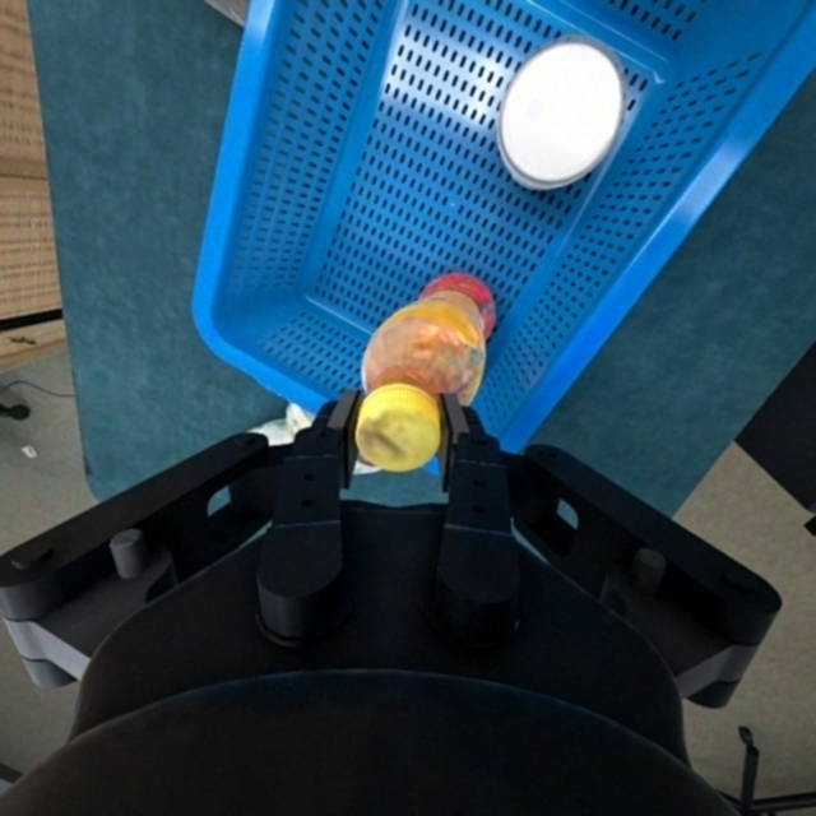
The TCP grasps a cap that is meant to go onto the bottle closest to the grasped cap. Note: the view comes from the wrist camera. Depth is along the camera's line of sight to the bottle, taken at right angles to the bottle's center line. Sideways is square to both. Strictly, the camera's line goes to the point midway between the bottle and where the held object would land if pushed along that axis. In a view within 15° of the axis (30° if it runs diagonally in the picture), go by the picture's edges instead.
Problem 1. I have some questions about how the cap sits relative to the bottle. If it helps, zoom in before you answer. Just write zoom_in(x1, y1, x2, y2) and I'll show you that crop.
zoom_in(320, 310, 510, 500)
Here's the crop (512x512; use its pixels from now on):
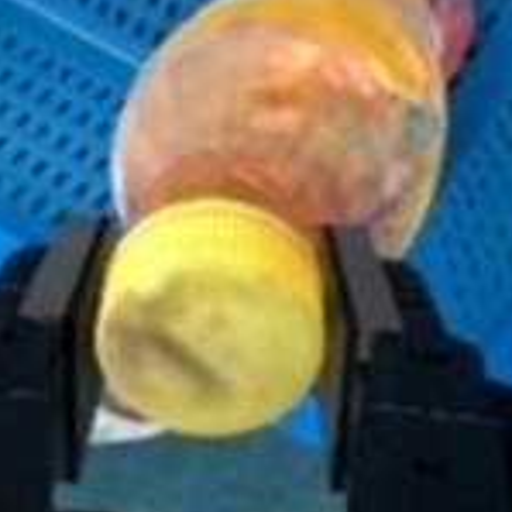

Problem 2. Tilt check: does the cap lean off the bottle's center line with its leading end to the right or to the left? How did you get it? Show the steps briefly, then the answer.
Leading end at [213, 294]
10 mm back along its center line: [212, 335]
If it were straight, that would be at [196, 327]
The difference has a component of 17.8 px to the right
At about 7.56 px/mm, that's 17.8 / 7.56 = 2.4 mm
Its back end leans asin(2.4 / 10) = 14° that way, so its leading end points to the left
=> left

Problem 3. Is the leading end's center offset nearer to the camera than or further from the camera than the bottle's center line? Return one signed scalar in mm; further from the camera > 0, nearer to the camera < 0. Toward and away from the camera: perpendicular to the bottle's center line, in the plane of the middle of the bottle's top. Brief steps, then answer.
Leading end at [213, 294], bottle at [210, 266]
Gap along the axis ≈ 21.5 mm
Pushed straight on, it lands at [245, 234]
Its miss has a component of 43.9 px nearer to the camera
Scale that way ≈ 5.57 px/mm
Offset = 43.9 / 5.57 = 7.9 mm
=> -7.9

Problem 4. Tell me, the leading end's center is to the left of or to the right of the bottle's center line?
right
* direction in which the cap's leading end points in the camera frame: [0.00, -0.52, 0.85]
